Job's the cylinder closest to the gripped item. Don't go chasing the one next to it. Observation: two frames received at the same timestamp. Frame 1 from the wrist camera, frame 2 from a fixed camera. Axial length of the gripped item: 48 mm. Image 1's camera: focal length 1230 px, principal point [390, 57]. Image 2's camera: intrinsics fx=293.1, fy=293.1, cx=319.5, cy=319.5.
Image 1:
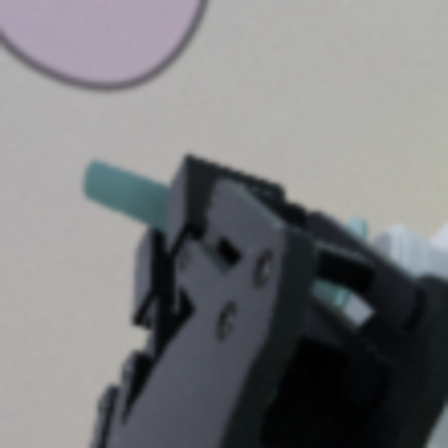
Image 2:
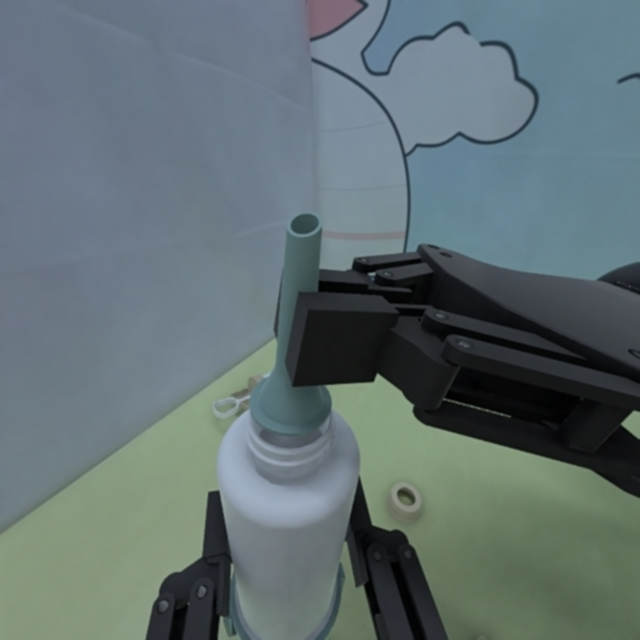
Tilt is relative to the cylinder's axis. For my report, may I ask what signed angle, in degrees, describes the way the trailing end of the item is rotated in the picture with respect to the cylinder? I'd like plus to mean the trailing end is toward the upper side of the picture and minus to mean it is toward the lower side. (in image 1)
-2°

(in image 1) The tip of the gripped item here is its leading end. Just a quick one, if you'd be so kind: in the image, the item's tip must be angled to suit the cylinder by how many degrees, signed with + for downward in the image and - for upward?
+2°

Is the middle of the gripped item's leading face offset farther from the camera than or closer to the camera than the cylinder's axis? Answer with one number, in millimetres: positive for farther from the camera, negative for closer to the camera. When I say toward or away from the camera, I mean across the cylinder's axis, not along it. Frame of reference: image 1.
0.1

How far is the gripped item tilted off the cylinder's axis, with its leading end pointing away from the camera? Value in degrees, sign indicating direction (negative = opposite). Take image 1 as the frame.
2

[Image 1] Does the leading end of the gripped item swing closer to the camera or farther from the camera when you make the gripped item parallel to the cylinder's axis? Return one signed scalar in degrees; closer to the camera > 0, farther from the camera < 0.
2

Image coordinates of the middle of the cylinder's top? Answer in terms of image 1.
[364, 287]

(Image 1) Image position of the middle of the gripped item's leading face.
[340, 276]

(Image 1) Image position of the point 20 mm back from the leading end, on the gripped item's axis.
[236, 236]

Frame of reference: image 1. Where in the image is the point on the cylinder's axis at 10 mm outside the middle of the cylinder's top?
[313, 264]

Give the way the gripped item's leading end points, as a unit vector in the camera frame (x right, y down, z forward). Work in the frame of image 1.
[0.89, 0.39, 0.24]

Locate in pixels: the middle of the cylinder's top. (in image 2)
[291, 414]

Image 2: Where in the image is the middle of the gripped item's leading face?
[291, 402]

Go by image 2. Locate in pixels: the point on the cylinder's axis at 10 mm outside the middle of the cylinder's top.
[291, 386]

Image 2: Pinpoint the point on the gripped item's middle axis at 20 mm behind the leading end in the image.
[295, 340]

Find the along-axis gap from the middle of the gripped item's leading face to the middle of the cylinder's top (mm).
4.7

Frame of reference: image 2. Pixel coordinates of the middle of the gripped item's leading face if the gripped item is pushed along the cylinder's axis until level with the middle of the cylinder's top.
[290, 414]

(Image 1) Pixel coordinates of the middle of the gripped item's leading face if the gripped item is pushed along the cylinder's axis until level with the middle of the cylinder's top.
[363, 286]
